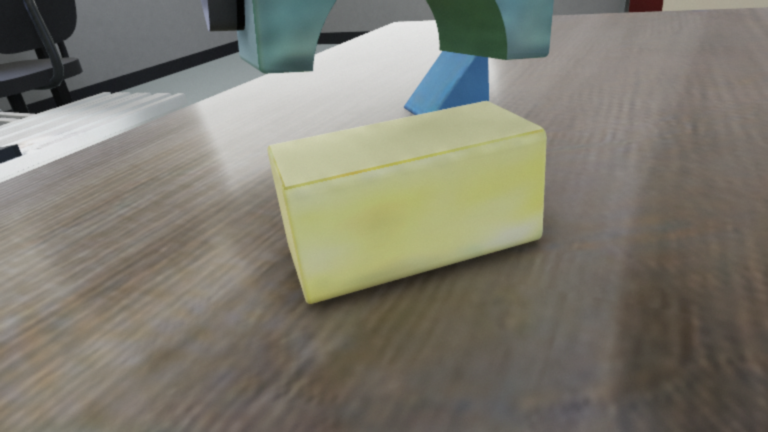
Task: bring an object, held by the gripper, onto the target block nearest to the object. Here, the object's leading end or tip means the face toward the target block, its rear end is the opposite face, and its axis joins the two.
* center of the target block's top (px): (400, 136)
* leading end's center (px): (391, 58)
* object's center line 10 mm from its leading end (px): (391, 9)
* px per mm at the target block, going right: 4.3
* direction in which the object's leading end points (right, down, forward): [0.02, 0.93, 0.37]
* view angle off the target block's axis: 71°
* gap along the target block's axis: 18 mm
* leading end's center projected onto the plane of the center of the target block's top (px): (399, 136)
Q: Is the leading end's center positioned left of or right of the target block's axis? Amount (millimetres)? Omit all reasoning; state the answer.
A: 0 mm
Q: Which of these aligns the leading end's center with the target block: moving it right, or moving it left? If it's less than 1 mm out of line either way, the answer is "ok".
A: ok
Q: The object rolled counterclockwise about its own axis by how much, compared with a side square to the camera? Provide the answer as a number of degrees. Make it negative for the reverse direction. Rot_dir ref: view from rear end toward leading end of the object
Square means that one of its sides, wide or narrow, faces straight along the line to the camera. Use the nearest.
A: +22
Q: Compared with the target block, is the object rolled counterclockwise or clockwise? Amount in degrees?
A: 3° counterclockwise
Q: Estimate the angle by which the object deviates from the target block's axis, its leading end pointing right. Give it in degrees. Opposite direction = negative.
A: -5
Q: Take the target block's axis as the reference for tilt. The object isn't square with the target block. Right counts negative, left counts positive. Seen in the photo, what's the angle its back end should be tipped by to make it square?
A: 5°
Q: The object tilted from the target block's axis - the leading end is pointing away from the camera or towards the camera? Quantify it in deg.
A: 6° towards
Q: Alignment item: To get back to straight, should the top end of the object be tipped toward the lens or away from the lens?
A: The top end should be tipped 6° toward the lens.
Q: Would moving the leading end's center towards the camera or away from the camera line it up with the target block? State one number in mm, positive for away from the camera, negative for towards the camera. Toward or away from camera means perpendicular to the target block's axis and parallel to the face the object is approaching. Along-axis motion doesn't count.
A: 0
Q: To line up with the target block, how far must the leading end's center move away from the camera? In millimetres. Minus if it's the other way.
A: 0
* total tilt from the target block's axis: 8°
